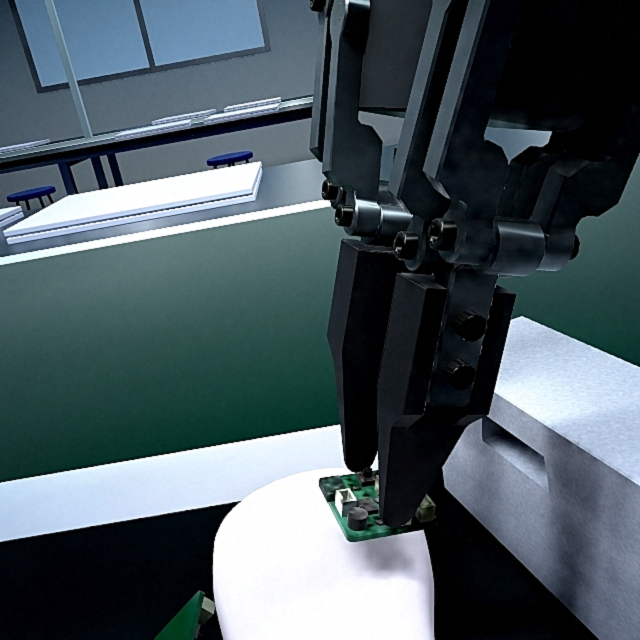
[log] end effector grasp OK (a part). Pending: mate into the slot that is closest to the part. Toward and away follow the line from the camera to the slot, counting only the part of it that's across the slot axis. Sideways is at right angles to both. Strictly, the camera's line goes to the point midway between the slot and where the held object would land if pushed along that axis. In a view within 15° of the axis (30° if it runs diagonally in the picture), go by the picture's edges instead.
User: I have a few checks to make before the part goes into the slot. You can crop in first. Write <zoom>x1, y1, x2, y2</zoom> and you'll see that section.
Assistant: <zoom>300, 310, 630, 640</zoom>
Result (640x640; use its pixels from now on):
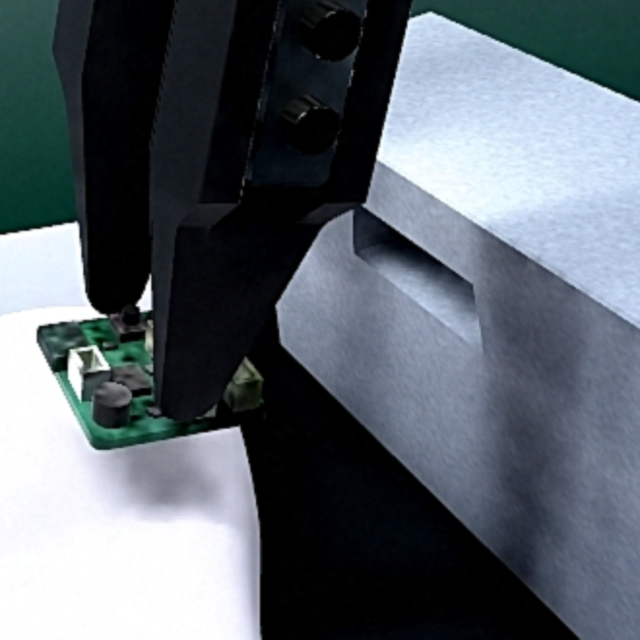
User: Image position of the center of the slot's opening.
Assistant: (411, 269)
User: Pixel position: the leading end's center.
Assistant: (228, 345)
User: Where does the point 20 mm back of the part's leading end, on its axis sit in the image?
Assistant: (85, 368)
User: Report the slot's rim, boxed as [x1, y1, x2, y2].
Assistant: [352, 204, 482, 352]
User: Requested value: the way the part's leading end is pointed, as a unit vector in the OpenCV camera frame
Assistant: [0.95, -0.06, 0.30]
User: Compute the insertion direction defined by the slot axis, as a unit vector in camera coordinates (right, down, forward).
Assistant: [0.92, -0.28, 0.27]
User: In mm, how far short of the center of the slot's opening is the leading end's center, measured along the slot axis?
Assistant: 28.9 mm
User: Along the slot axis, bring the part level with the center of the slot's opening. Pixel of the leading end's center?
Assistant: (412, 271)
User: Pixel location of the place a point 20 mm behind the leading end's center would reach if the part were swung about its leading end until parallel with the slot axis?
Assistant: (90, 400)
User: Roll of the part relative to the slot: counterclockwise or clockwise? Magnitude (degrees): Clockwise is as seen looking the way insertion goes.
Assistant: clockwise, 3°
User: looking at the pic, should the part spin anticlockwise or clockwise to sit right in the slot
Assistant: anticlockwise
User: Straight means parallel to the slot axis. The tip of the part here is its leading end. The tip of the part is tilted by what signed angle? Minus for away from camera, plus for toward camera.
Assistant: -6°
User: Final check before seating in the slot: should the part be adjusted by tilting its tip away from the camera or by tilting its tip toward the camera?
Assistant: It should be adjusted by tilting its tip 6° toward the camera.
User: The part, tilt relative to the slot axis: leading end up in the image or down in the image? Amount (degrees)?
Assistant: down, 11°
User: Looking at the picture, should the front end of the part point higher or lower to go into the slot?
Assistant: higher
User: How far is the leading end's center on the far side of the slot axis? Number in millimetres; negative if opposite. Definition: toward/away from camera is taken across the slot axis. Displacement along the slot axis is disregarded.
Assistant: 0.0
